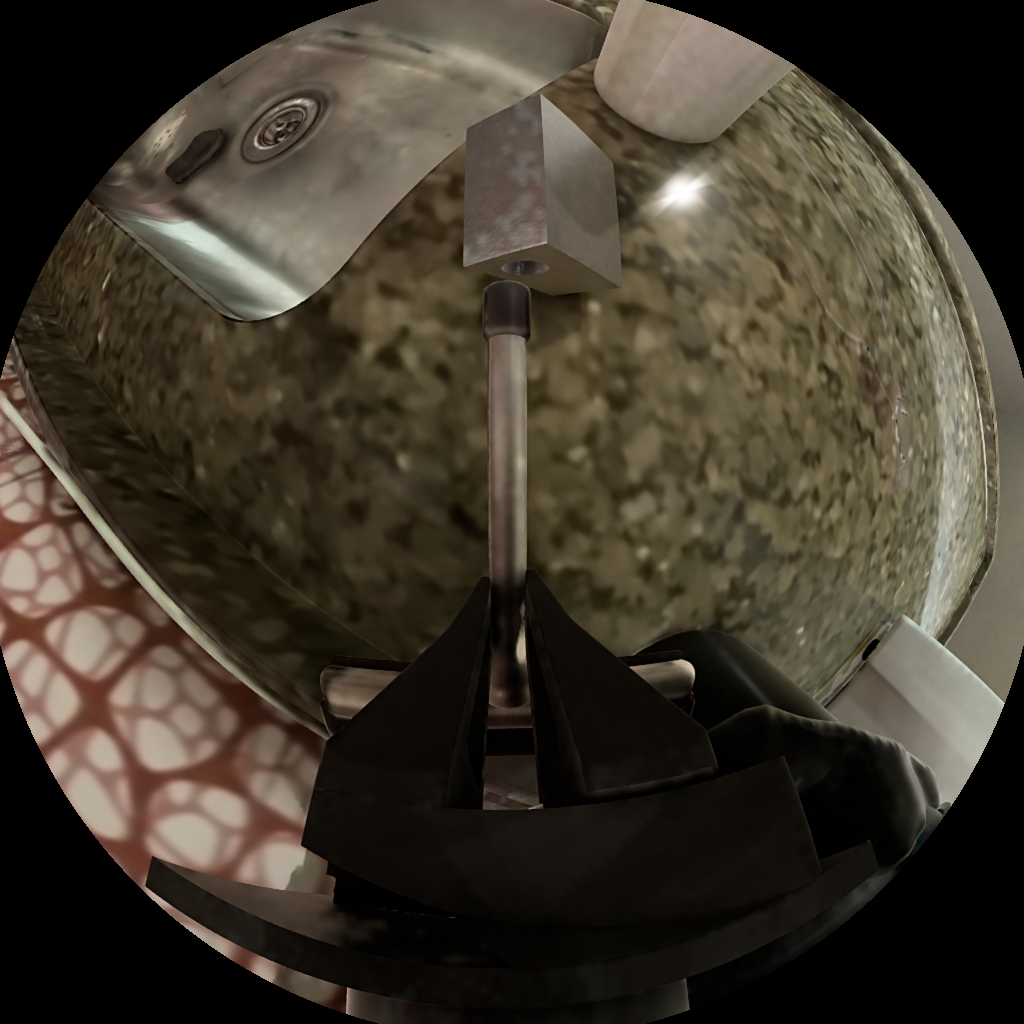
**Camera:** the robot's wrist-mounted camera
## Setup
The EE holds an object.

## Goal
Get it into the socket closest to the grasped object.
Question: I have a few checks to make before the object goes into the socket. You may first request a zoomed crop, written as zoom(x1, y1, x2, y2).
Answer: zoom(400, 220, 640, 460)
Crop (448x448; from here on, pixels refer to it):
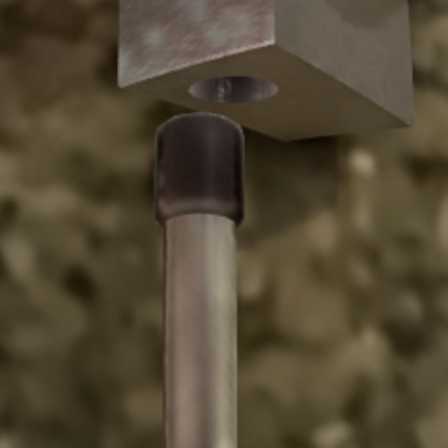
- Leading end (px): [199, 129]
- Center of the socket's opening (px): [233, 90]
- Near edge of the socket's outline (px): [234, 75]
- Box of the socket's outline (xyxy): [189, 76, 277, 102]
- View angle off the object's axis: 63°
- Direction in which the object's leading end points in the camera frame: [0.00, -0.99, -0.13]
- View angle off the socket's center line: 71°
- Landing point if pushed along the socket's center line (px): [198, 80]
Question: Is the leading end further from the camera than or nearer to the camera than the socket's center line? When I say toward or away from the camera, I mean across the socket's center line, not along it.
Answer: Nearer
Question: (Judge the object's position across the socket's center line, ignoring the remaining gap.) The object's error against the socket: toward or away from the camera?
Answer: Toward
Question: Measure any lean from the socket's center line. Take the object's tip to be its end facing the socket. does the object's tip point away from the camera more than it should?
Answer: yes
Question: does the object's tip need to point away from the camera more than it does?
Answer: no
